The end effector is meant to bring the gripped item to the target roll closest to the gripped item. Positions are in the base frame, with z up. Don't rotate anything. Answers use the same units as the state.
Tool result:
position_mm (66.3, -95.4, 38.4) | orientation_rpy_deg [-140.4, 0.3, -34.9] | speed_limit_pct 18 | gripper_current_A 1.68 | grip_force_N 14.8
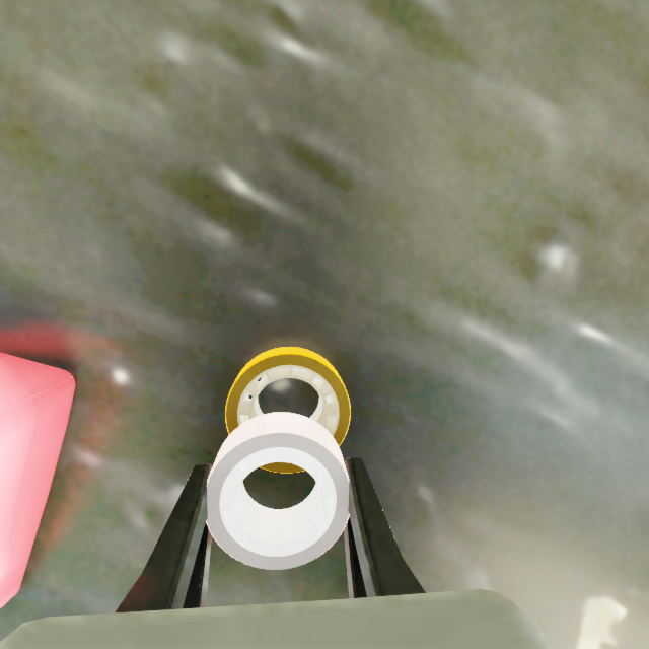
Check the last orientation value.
[-140.4, 0.3, -34.9]
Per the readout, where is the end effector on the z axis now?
38.4
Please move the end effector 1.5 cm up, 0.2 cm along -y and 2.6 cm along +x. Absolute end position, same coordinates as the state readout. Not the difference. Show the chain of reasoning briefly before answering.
Now at (66.3, -95.4, 38.4)
Move by (26.0, -2.0, 15.0)
x: 66.3 + 26.0 = 92.3
y: -95.4 - 2.0 = -97.4
z: 38.4 + 15.0 = 53.4
So: (92.3, -97.4, 53.4)
